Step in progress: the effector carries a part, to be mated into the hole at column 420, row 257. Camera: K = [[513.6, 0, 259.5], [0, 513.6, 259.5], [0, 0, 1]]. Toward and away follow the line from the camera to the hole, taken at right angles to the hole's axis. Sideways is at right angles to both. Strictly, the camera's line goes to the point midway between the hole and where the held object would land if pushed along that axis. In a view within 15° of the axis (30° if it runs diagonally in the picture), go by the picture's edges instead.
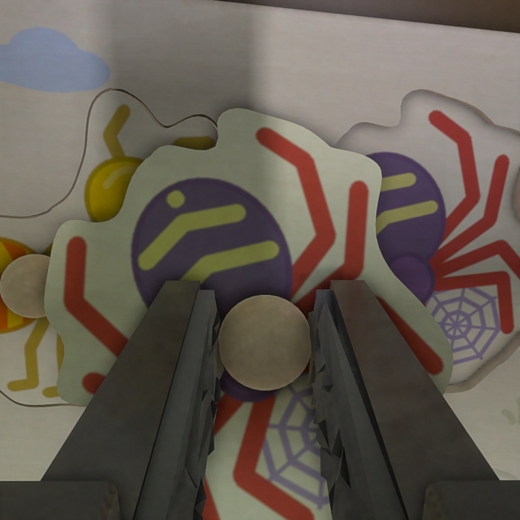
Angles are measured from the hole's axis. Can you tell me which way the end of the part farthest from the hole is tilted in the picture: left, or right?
Right
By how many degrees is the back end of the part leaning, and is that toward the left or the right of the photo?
12°, toward the right.
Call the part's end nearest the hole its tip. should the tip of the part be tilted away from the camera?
no
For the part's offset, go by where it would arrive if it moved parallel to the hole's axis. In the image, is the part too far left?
Yes
